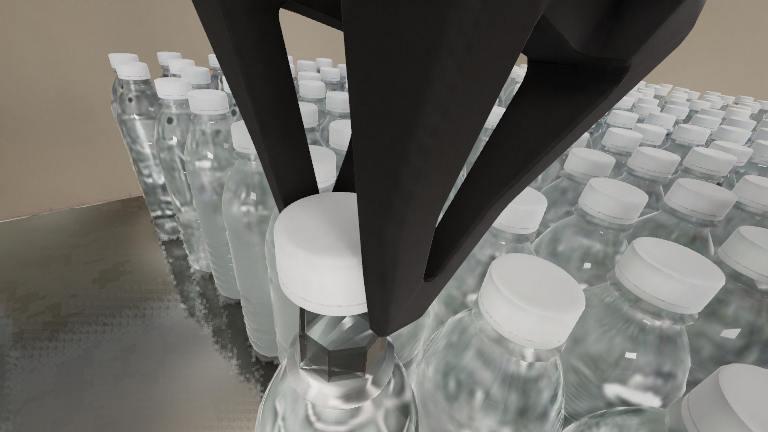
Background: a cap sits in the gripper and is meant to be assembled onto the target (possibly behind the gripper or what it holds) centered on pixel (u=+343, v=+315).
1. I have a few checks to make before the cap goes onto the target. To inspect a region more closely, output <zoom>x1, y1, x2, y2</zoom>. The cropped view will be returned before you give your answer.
<zoom>190, 190, 410, 410</zoom>
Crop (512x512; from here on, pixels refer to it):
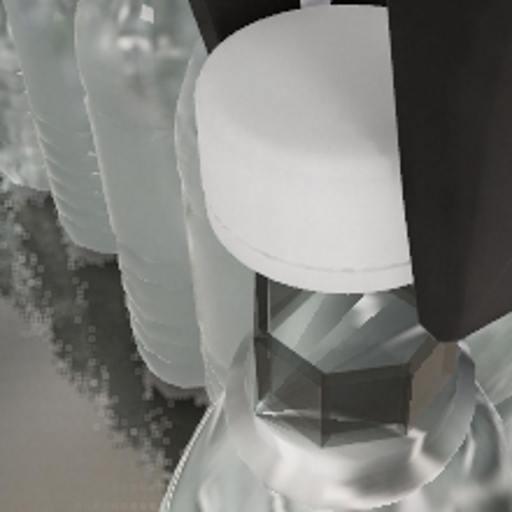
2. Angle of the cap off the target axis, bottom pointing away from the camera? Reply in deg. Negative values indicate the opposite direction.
-1
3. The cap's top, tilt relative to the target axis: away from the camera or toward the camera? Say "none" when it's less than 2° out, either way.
none
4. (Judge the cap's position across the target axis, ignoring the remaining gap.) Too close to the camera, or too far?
Too far.
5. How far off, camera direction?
1.7 mm too far from the camera.
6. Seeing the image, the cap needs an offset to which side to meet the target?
The right
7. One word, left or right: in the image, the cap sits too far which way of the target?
left
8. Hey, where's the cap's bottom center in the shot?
(353, 186)
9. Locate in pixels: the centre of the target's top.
(356, 292)
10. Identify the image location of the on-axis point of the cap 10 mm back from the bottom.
(355, 105)
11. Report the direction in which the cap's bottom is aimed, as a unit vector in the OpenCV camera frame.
[-0.09, 0.86, 0.51]
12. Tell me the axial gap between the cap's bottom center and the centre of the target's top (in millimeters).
13.9 mm
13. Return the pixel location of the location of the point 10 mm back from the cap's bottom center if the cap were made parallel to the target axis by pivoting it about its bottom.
(356, 107)
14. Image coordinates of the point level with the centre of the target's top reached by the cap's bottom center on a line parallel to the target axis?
(350, 280)
